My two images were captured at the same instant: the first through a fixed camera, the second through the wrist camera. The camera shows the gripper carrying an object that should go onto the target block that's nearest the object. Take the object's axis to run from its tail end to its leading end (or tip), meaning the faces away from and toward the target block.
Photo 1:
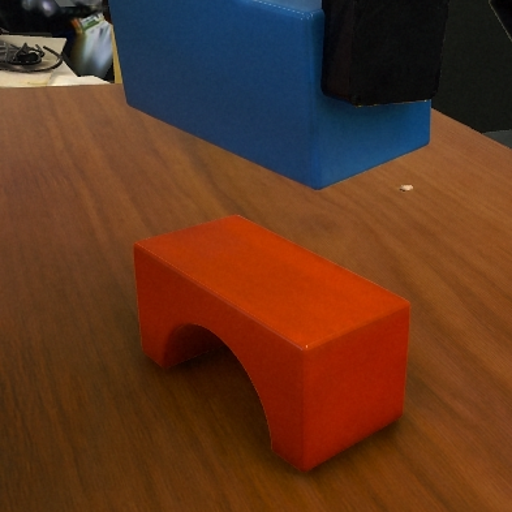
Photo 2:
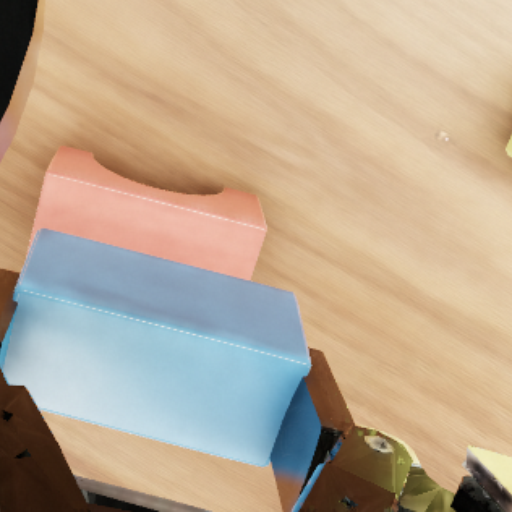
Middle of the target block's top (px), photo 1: [266, 269]
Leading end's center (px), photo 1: [270, 125]
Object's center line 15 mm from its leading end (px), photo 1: [262, 48]
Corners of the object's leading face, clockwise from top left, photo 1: [123, 107], [236, 75], [434, 145], [317, 195]
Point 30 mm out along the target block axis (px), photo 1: [266, 134]
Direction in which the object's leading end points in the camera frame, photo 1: [0.00, 0.86, 0.51]
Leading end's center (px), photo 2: [152, 309]
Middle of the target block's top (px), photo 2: [143, 249]
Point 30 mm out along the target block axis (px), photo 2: [139, 293]
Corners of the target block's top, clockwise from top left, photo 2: [45, 170], [269, 226], [237, 325], [23, 271]
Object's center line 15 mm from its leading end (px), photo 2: [148, 345]
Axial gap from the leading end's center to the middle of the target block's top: 33.1 mm
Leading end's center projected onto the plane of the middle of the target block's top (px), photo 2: [154, 258]
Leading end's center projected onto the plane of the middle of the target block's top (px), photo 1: [269, 277]

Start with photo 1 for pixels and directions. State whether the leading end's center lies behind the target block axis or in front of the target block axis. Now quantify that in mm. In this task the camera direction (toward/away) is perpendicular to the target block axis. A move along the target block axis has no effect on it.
3.9 mm in front

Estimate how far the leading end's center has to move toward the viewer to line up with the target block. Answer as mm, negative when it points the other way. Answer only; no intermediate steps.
-3.9

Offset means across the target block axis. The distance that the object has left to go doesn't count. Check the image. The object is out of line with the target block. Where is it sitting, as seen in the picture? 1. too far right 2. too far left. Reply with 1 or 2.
1

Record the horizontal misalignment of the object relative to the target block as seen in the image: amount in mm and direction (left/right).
0.8 mm right

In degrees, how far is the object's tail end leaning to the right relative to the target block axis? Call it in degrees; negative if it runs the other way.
-5

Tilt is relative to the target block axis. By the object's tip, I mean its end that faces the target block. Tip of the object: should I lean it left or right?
Left.

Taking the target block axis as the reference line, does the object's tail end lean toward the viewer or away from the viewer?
Toward

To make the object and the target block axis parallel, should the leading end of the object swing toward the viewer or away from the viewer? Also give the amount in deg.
5° toward

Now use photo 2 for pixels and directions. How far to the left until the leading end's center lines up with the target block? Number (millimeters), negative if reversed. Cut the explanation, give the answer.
3.1
